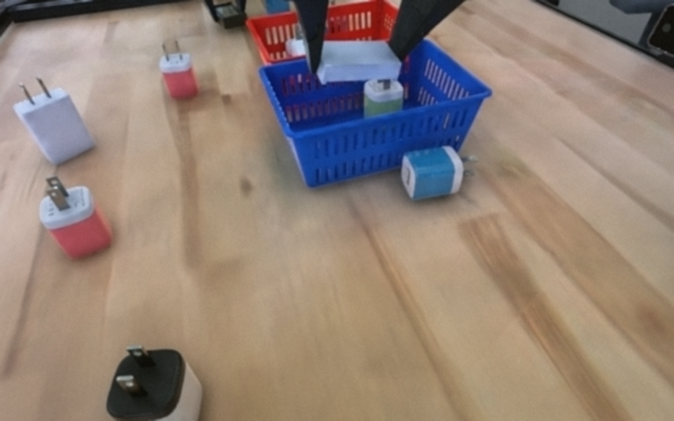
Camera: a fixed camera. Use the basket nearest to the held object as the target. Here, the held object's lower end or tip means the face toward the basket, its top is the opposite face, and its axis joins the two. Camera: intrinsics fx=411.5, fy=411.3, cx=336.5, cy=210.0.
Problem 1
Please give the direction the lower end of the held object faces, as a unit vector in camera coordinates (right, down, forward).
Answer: [-0.14, 0.66, 0.74]
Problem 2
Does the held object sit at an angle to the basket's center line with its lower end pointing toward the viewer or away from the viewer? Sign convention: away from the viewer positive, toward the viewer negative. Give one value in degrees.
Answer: 3.6
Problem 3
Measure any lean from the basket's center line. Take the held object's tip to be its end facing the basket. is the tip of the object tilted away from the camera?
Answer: yes
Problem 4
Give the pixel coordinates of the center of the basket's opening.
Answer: [368, 79]
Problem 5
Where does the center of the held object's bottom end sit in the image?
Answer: [353, 70]
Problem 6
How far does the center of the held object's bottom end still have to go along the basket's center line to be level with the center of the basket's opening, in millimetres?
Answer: 7 mm
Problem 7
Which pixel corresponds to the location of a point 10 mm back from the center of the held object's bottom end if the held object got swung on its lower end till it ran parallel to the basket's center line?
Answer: [353, 57]
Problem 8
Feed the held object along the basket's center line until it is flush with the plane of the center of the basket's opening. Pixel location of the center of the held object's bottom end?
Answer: [353, 80]
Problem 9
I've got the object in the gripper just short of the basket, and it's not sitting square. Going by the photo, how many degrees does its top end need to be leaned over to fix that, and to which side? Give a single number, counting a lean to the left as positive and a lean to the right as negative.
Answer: 10.5°
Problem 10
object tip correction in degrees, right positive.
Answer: 10.5
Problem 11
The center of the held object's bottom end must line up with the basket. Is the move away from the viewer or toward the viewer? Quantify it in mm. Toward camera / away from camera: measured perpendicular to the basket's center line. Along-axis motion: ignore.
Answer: away, 1 mm
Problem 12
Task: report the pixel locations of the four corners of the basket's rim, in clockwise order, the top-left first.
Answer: [262, 67], [424, 39], [489, 91], [291, 133]
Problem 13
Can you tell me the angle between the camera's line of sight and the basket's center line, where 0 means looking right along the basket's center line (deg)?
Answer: 63.5°
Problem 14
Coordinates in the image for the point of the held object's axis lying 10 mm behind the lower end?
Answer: [355, 58]
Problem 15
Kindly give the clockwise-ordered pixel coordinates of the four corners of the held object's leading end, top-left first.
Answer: [309, 60], [380, 58], [396, 81], [321, 84]
